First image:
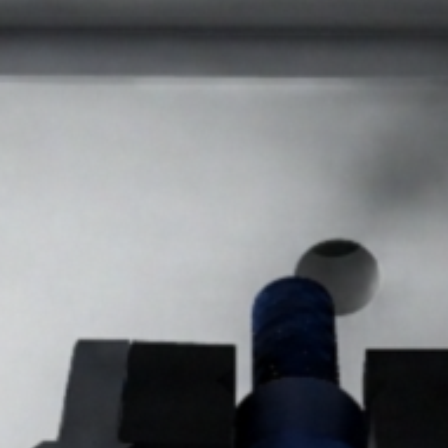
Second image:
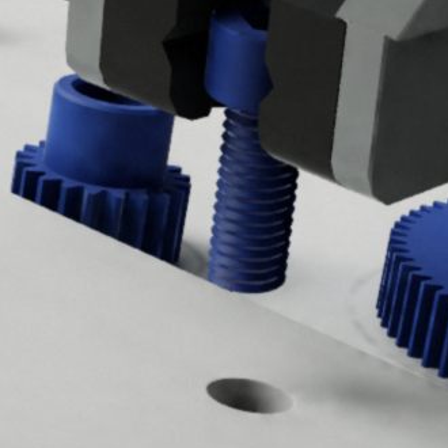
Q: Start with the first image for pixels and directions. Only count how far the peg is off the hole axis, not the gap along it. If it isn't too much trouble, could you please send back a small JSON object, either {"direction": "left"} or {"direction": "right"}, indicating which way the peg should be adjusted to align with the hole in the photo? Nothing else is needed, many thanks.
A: {"direction": "right"}

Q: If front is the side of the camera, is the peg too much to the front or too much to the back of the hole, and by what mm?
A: Too much to the front, 2.6 mm.

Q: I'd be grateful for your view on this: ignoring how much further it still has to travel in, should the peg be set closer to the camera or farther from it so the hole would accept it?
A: farther

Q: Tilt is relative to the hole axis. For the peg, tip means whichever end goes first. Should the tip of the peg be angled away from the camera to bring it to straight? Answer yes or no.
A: yes
